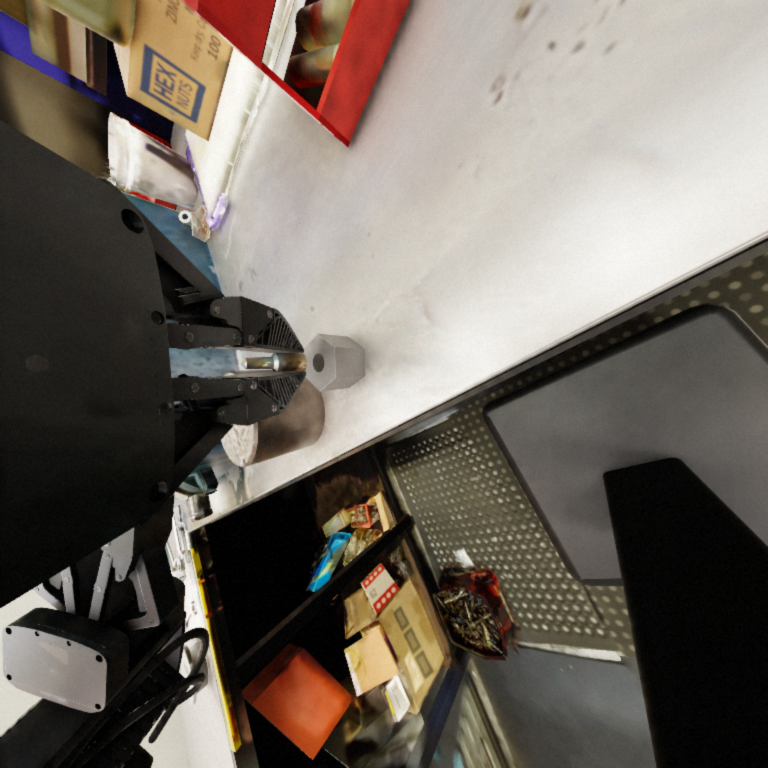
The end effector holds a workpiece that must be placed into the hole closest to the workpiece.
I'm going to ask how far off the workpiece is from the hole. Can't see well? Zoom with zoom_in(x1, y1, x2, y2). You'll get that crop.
zoom_in(240, 300, 380, 440)
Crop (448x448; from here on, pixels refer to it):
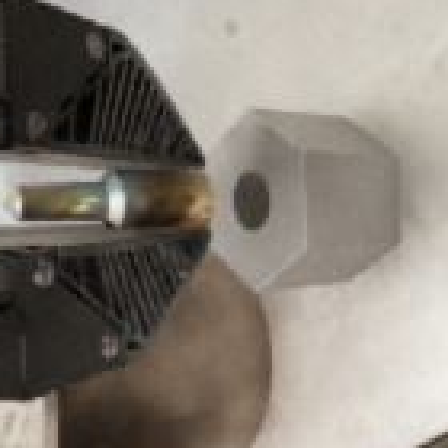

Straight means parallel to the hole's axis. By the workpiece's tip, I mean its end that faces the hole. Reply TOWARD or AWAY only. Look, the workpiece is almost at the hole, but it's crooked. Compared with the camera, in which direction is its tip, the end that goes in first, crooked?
TOWARD

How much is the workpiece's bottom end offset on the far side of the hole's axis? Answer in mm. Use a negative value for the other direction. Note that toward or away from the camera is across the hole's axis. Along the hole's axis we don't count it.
3.5

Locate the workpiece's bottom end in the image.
(200, 199)

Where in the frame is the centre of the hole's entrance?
(251, 201)

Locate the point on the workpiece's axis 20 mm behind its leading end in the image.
(119, 200)

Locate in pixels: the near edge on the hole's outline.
(270, 200)

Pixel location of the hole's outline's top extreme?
(249, 170)

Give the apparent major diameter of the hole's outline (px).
60

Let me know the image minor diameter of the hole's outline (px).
37

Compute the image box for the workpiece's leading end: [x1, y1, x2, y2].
[187, 169, 214, 228]

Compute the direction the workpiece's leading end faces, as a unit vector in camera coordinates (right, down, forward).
[0.73, -0.08, 0.68]

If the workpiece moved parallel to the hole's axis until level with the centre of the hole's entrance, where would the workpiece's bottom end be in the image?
(242, 198)
